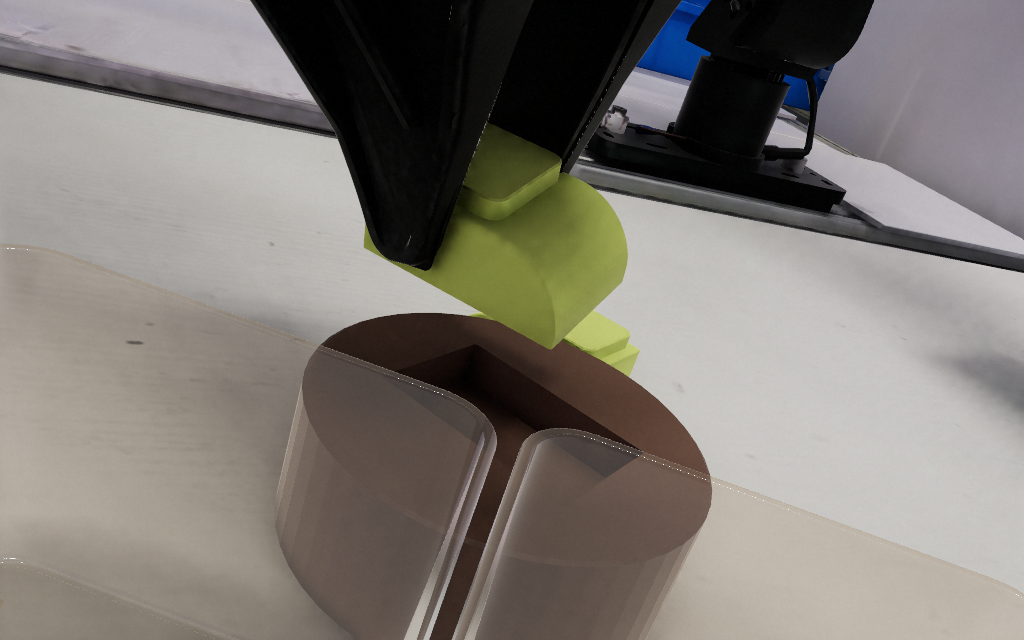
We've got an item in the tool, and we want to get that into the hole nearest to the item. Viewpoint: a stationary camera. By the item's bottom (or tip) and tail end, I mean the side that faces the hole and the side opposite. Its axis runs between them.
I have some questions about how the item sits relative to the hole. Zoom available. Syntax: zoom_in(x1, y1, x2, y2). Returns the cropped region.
zoom_in(130, 0, 700, 570)
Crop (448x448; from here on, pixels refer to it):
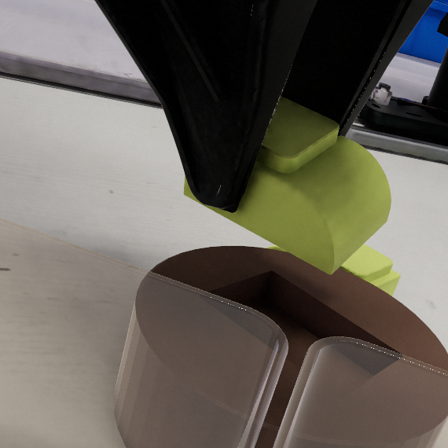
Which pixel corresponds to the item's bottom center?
(286, 208)
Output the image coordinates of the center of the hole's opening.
(301, 325)
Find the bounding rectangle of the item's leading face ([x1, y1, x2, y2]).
[182, 153, 387, 276]
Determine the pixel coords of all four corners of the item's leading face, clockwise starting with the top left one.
(182, 194), (250, 153), (387, 221), (330, 276)
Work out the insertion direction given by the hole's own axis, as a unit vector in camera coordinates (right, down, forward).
[-0.29, 0.86, 0.41]
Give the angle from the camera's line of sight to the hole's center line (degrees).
60°
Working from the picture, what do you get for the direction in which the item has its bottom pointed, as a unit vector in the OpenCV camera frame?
[-0.17, 0.77, 0.62]
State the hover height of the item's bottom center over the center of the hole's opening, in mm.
24.8 mm
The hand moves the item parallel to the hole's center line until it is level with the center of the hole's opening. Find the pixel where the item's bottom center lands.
(262, 283)
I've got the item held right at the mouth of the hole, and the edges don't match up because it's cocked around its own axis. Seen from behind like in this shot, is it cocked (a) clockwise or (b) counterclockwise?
b
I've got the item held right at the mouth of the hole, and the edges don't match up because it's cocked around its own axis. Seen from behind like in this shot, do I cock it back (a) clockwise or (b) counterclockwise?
a
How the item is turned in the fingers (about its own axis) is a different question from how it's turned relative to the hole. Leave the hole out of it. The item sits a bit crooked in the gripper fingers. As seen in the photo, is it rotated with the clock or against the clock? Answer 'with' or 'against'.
against
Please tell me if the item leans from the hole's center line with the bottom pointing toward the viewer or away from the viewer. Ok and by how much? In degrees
away, 14°
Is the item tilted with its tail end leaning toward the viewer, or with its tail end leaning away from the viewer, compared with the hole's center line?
toward
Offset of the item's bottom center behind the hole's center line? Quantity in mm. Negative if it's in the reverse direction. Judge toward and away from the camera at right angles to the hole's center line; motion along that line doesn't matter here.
16.0
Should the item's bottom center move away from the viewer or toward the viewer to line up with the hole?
toward
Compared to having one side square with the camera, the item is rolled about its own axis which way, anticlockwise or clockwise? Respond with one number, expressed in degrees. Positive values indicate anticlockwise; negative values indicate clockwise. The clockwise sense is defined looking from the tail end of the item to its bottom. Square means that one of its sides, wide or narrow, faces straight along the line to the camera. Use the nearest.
-27
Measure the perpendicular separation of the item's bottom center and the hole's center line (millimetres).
21.3 mm
